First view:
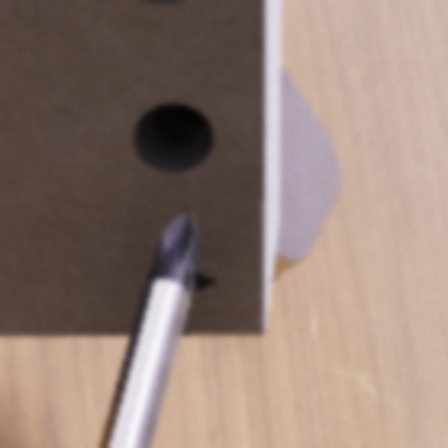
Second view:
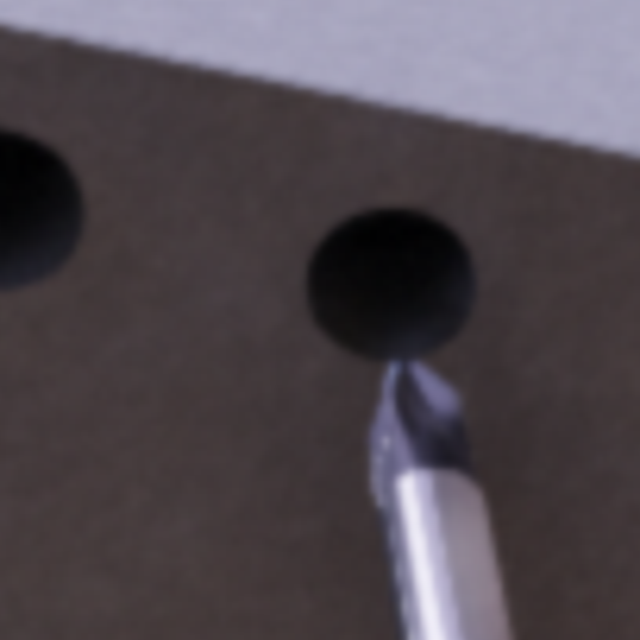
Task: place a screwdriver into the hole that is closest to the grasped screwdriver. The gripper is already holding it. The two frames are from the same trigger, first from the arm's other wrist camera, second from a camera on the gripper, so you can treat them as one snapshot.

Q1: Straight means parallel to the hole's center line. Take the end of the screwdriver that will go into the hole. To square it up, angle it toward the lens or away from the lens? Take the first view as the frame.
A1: Away from the lens
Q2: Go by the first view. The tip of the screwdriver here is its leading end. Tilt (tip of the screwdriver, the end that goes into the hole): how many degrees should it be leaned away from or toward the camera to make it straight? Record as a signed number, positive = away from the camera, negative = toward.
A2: 5°
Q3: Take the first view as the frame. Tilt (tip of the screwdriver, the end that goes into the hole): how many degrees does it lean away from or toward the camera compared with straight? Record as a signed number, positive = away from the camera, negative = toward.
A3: -5°
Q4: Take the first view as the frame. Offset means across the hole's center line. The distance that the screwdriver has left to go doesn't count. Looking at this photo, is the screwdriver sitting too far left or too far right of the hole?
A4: It's sitting too far right.
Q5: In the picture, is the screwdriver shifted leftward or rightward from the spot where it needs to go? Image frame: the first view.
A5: It's shifted rightward.
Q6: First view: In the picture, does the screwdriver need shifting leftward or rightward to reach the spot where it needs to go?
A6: It needs shifting leftward.
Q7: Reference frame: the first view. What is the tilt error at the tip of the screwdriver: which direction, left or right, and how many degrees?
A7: Right, 4°
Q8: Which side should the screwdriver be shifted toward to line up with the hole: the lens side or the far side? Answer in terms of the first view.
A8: the far side
